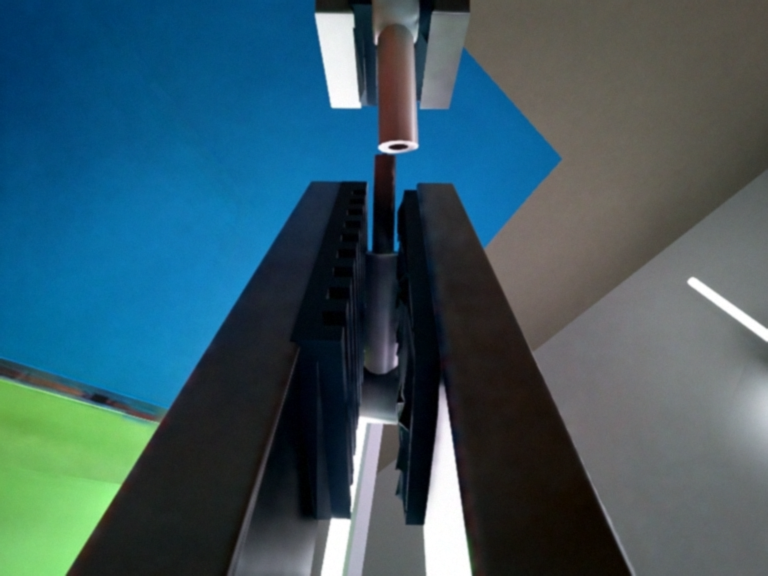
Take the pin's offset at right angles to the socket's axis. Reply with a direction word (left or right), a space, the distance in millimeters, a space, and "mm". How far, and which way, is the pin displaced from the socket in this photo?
left 2.0 mm
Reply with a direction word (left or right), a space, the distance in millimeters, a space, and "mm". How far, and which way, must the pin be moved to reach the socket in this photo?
right 2.0 mm
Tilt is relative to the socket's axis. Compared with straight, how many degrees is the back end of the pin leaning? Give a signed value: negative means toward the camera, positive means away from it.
+13°
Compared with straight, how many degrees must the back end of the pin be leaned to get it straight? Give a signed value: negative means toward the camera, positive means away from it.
-13°
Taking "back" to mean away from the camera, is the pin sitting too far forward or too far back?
too far forward
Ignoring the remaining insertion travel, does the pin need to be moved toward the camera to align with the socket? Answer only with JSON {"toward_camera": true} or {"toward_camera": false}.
{"toward_camera": false}
